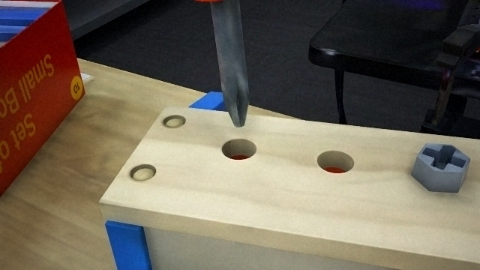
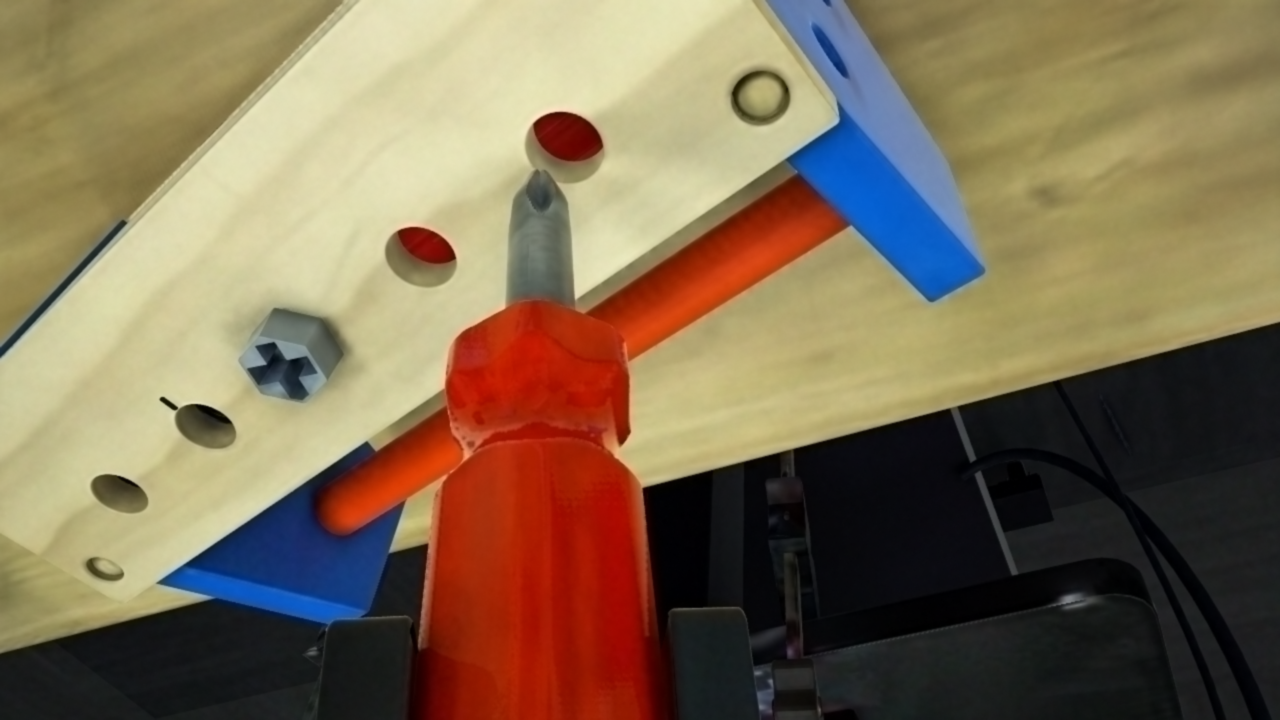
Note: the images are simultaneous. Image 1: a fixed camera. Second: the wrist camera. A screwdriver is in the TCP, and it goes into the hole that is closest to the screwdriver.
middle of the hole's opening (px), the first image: (239, 148)
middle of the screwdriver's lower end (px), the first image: (239, 125)
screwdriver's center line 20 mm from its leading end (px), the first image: (234, 79)
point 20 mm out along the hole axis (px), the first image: (237, 109)
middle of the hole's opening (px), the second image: (564, 149)
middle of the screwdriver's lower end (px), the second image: (539, 178)
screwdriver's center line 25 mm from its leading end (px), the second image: (539, 257)
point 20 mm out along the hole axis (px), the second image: (547, 202)
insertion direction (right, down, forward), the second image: [0.08, -0.62, 0.78]
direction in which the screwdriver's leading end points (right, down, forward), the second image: [-0.08, -0.64, 0.76]
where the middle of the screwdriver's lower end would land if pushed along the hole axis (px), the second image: (551, 143)
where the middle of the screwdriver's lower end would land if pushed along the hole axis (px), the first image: (240, 152)
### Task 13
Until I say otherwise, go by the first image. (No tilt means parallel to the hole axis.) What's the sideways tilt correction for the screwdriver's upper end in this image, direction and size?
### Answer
Right, 4°
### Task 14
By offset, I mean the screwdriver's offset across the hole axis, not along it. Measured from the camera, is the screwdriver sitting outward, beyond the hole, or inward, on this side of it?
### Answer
Inward
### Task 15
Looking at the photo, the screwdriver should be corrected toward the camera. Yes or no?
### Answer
No
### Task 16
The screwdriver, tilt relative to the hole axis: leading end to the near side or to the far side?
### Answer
near side
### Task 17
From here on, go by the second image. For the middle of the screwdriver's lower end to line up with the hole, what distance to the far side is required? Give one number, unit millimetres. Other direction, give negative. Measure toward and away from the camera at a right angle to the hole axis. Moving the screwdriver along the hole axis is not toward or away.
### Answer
0.2
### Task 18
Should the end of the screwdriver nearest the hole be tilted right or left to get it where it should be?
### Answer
right
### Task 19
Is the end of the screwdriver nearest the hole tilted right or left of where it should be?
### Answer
left
